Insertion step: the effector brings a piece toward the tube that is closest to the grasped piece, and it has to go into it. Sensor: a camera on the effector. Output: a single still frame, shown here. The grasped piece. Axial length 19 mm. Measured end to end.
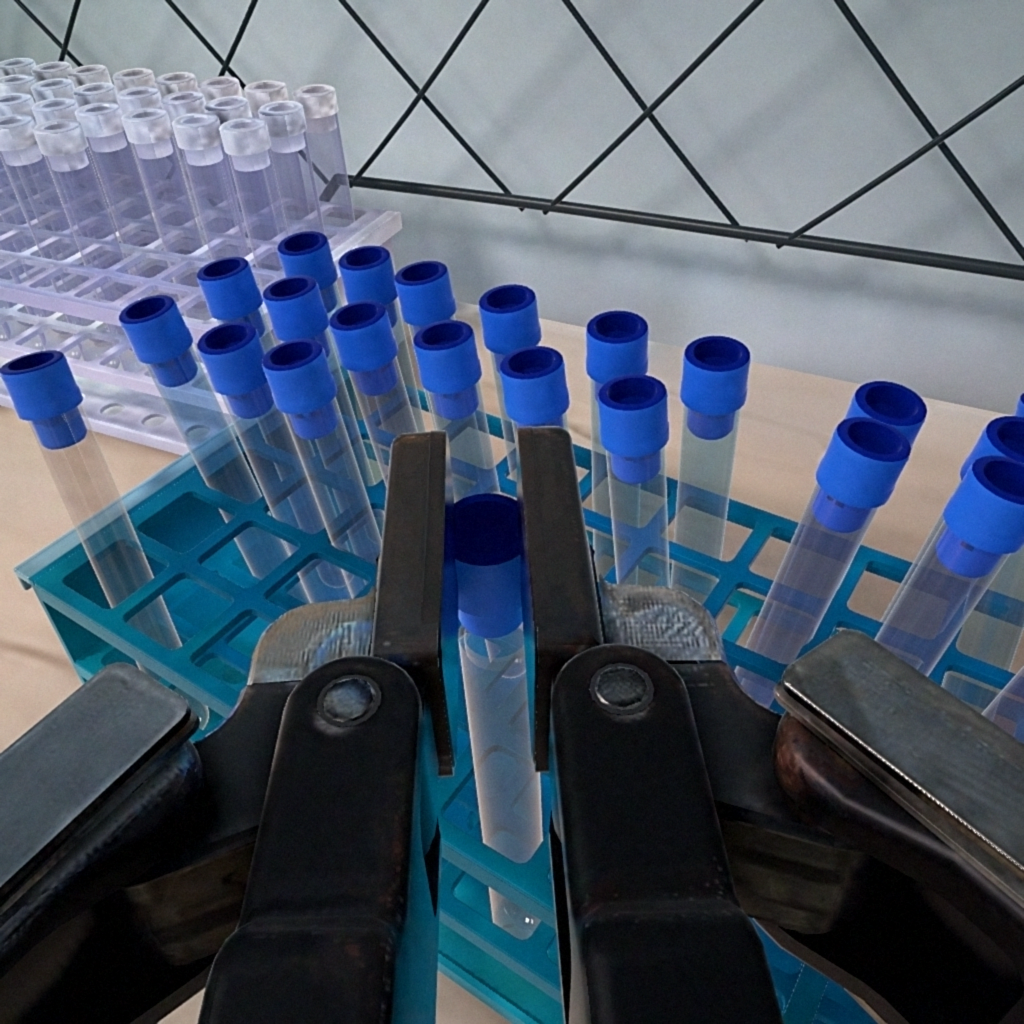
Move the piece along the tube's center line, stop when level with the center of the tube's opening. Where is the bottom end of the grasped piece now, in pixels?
(495, 646)
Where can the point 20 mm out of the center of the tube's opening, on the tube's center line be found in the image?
(488, 537)
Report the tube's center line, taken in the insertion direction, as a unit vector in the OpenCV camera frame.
[0.04, 0.76, 0.65]
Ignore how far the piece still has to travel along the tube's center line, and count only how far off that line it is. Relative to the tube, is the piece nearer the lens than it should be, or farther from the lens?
Nearer
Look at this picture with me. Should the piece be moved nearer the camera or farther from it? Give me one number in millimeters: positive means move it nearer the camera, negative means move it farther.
-2.7 mm
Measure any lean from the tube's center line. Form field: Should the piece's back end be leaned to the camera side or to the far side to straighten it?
The back end should be leaned 6.0° to the far side.
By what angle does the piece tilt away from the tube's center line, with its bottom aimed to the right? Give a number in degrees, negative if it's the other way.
-0.3
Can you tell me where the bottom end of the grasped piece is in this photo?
(492, 614)
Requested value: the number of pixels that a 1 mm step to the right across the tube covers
6.5
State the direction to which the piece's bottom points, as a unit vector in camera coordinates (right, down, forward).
[0.03, 0.69, 0.73]
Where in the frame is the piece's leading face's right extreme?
(526, 611)
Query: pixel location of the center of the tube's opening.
(496, 633)
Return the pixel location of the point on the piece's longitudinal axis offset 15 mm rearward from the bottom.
(487, 546)
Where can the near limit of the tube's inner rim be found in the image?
(498, 658)
